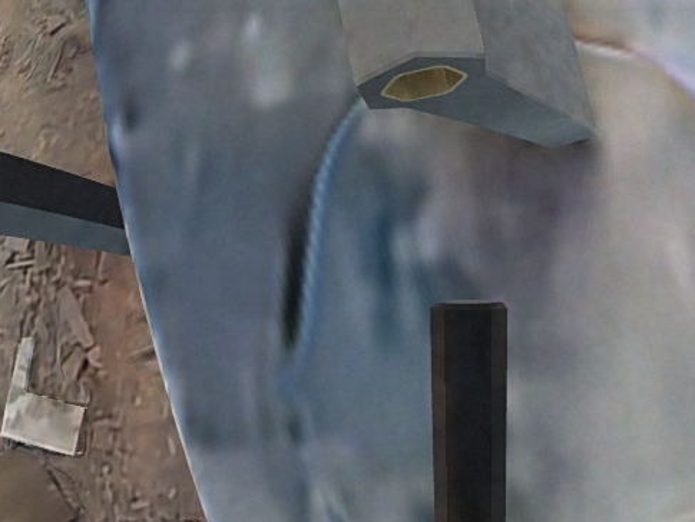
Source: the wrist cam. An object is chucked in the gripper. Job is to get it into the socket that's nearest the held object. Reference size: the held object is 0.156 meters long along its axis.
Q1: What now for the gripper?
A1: Swing the object's rear end 11 degrees to the right and 8 degrees toward the viewer, pivoting on its leading end. Shift the object 5.0 mm away from the viewer. Then slide it straight in.
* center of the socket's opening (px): (424, 84)
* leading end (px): (468, 301)
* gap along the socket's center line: 25.1 mm
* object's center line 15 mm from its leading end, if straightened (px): (499, 452)
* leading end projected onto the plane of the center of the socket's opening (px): (419, 66)
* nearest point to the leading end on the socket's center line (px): (470, 304)
